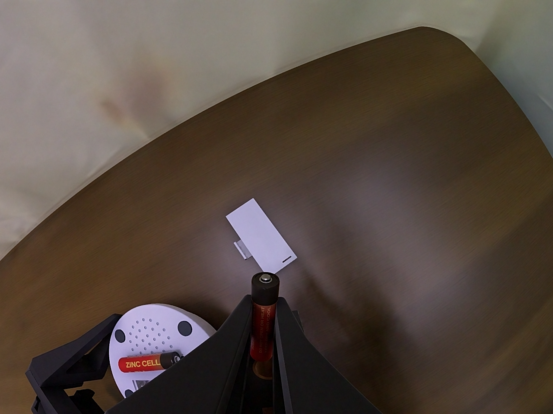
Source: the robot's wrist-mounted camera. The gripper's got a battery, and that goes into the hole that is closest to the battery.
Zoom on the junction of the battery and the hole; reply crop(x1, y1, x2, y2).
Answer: crop(210, 280, 320, 390)
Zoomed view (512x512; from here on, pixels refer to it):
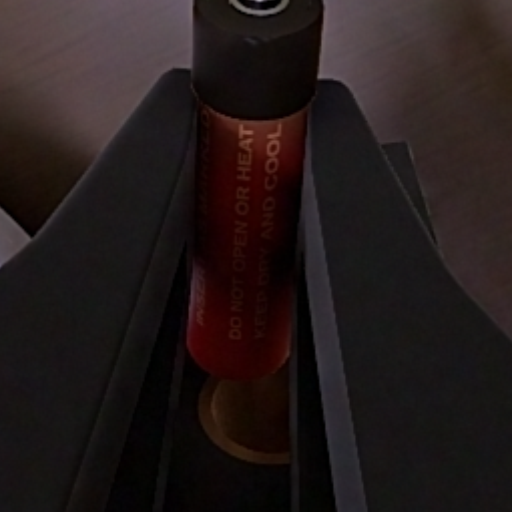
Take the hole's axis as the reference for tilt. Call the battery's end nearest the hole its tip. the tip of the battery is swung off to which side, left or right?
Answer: left
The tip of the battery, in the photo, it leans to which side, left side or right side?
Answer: left
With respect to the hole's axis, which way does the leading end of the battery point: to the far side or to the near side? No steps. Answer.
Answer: far side
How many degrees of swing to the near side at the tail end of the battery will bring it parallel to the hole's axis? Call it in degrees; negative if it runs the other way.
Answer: -1.7
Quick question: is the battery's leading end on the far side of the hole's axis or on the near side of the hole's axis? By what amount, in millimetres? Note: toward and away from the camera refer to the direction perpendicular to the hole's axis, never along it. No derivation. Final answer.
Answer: 7 mm to the far side
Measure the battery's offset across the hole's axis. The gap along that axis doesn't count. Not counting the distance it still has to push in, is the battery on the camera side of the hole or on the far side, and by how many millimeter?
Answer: On the far side, 7 mm.
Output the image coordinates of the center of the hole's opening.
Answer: [276, 403]
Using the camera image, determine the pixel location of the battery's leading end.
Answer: [239, 344]
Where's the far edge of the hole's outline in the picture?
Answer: [271, 355]
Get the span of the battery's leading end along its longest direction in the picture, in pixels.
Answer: 105
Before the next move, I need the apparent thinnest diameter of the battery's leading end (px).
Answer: 78
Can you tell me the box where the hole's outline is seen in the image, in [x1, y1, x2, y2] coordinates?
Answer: [211, 355, 341, 453]
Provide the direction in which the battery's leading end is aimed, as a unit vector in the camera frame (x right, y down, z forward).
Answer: [-0.07, 0.94, 0.35]
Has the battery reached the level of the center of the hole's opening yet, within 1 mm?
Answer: yes
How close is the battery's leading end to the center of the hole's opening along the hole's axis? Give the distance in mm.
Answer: 1 mm
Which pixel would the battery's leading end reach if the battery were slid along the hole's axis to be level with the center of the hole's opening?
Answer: [239, 348]
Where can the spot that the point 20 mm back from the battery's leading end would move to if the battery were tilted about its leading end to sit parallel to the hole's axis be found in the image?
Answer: [223, 202]
